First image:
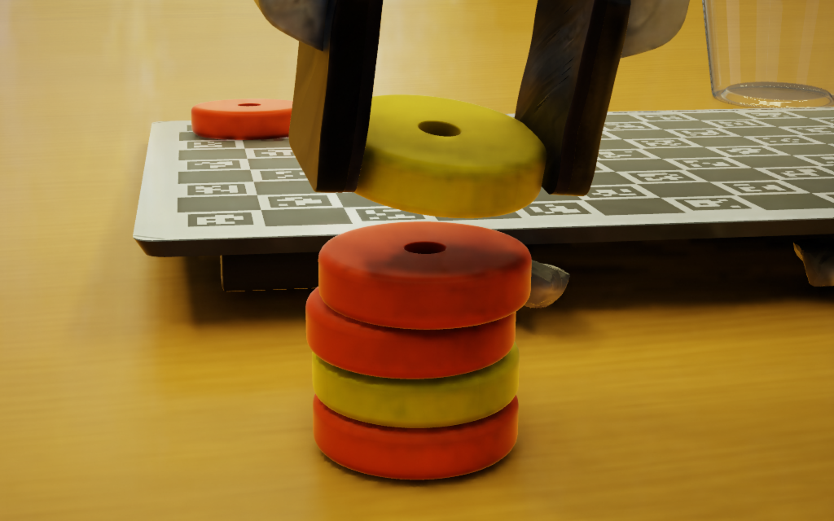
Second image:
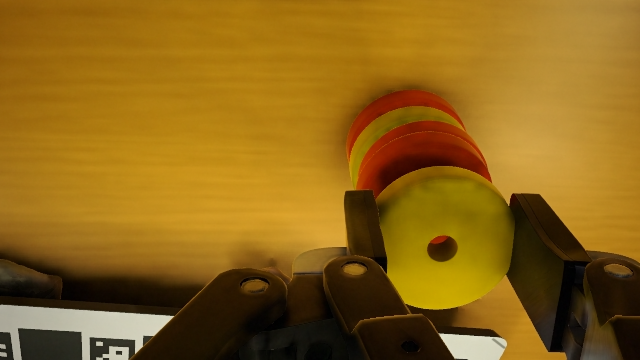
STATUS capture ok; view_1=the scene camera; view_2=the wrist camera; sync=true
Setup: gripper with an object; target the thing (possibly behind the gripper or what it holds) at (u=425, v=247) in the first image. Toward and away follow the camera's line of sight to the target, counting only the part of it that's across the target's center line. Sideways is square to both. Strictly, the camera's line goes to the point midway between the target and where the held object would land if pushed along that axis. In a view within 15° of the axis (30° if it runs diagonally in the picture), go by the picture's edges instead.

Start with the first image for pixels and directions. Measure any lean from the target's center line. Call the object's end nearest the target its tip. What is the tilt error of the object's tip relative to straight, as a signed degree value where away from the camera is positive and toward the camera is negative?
+7°
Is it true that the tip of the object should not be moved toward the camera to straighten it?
No
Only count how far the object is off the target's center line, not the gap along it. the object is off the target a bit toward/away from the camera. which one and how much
toward, 1.1 mm
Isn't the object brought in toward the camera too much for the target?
Yes
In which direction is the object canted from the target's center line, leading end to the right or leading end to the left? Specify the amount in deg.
7° left
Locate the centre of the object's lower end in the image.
(432, 177)
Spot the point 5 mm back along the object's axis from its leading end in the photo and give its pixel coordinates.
(436, 151)
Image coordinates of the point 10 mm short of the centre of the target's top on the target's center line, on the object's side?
(425, 193)
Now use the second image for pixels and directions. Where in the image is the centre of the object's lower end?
(436, 230)
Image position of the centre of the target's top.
(427, 205)
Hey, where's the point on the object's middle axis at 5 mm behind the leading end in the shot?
(439, 240)
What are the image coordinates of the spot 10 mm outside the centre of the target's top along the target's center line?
(435, 227)
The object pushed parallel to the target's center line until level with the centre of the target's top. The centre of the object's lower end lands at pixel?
(425, 201)
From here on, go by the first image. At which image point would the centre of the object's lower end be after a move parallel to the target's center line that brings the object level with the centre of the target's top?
(431, 249)
